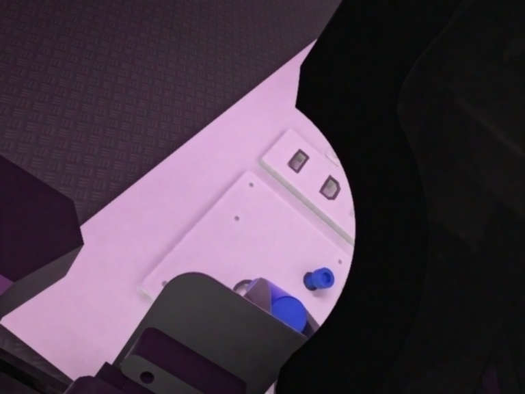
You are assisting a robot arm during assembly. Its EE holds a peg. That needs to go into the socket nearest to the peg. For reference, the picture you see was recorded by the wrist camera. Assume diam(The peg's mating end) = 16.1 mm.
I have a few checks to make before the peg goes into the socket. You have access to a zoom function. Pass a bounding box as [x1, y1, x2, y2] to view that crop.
[210, 210, 360, 360]
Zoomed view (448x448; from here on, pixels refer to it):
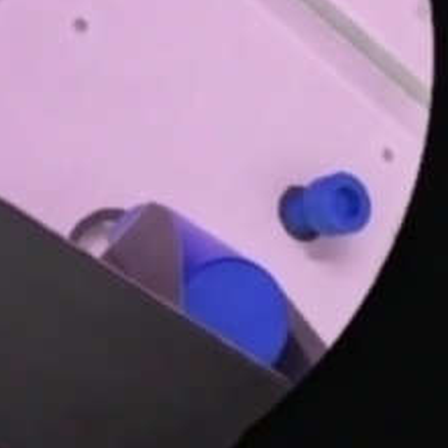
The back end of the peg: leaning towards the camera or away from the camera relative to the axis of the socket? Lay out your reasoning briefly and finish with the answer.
Leading end at (149, 247)
30 mm back along its center line: (189, 286)
If it were straight, that would be at (224, 228)
The difference has a component of 41.5 px towards the camera
At about 5.84 px/mm, that's 41.5 / 5.84 = 7.1 mm
Its back end leans asin(7.1 / 30) = 14° that way, so its leading end points away from the camera
Answer: towards
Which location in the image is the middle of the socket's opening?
(112, 263)
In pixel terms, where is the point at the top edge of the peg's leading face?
(142, 203)
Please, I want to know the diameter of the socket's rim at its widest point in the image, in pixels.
87 px
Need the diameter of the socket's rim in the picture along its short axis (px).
76 px
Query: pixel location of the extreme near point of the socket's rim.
(73, 272)
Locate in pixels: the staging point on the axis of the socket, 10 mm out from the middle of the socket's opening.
(129, 259)
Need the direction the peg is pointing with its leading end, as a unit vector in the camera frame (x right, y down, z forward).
[-0.21, 0.15, 0.97]
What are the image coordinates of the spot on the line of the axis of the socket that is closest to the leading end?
(155, 253)
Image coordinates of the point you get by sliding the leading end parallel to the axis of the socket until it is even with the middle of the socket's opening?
(106, 258)
